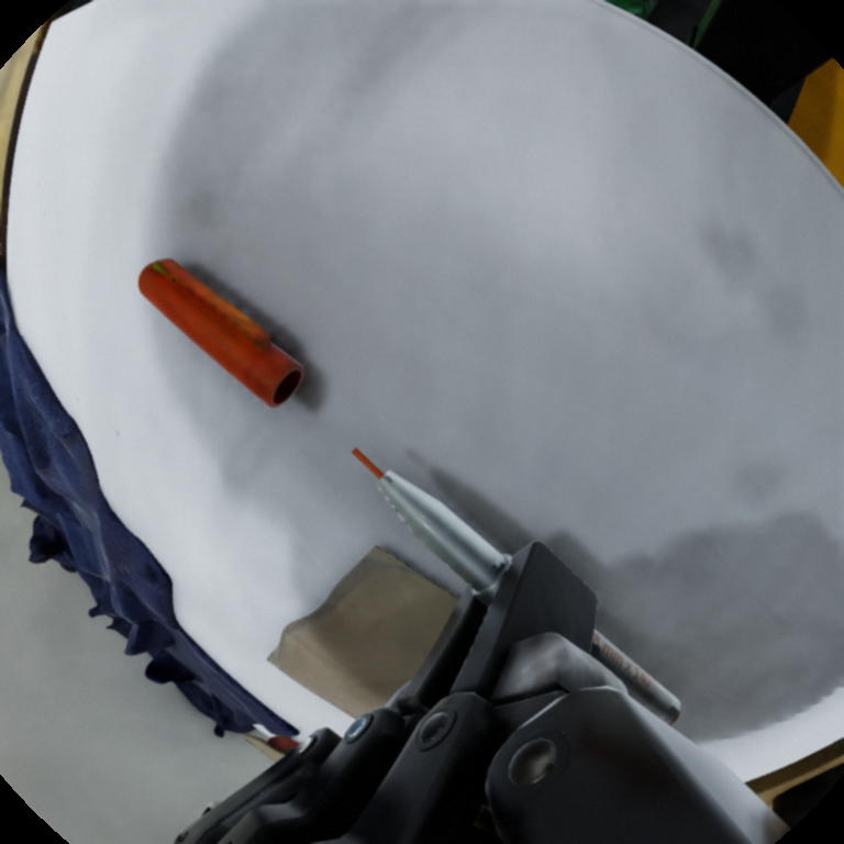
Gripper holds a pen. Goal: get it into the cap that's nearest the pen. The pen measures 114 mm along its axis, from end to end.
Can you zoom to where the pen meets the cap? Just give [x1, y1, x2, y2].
[150, 240, 460, 550]
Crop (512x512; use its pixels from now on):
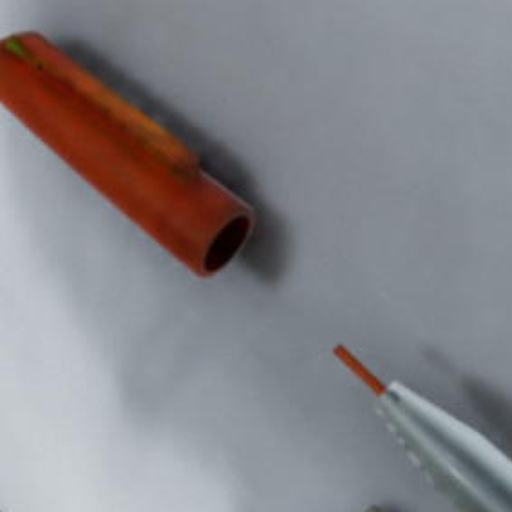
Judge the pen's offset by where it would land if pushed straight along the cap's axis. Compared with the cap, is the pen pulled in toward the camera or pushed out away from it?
Pulled in
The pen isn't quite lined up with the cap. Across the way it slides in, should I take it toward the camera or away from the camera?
away
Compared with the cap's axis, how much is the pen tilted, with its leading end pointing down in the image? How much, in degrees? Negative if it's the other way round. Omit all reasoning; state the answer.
-7
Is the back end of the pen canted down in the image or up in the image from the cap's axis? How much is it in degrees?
down, 7 degrees
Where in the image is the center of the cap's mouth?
(226, 244)
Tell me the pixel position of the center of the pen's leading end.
(336, 347)
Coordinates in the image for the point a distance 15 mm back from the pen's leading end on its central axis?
(425, 432)
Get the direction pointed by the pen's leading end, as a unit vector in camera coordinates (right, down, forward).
[-0.73, -0.67, 0.07]
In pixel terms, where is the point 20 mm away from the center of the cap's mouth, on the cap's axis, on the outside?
(336, 327)
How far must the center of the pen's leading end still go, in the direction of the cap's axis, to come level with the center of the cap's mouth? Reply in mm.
22.7 mm
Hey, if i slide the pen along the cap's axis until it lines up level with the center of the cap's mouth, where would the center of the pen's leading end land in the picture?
(201, 243)
